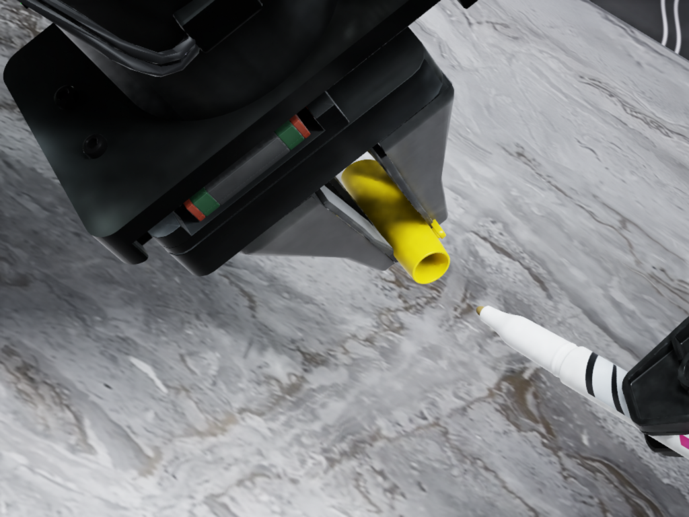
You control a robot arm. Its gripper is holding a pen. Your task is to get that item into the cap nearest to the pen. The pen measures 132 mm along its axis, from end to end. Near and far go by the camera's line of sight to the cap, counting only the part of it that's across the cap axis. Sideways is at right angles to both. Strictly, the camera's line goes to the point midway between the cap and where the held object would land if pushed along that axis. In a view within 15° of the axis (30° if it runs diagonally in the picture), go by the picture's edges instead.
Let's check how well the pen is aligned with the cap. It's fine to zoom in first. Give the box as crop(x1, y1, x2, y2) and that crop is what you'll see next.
crop(320, 180, 560, 420)
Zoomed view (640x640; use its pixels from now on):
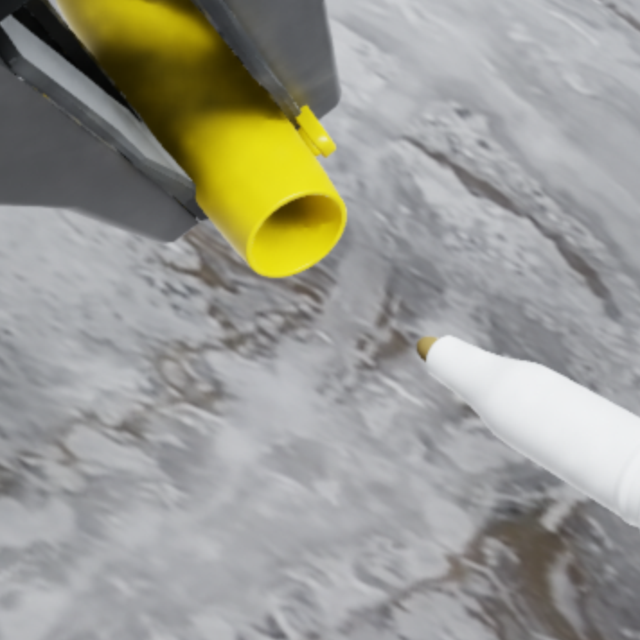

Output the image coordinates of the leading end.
[418, 342]

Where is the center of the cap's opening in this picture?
[296, 234]

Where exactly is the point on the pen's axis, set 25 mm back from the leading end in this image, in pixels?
[615, 457]

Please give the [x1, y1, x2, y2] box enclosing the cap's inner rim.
[252, 195, 341, 272]

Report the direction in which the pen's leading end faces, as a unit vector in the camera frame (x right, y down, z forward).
[-0.65, -0.40, 0.64]

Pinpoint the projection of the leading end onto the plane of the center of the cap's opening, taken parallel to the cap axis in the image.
[330, 223]

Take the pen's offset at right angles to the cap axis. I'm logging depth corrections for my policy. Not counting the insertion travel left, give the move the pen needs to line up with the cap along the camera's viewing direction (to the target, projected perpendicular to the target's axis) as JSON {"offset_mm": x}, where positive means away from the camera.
{"offset_mm": -1.7}

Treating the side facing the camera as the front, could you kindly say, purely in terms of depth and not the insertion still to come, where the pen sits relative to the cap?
Behind it

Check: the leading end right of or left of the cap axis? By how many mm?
right, 3.2 mm

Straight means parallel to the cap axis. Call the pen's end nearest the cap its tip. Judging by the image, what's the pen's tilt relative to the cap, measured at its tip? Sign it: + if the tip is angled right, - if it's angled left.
-18.4°

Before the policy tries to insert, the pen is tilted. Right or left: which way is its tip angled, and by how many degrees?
Left, 18.4 degrees

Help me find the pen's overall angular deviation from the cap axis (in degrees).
18.5°
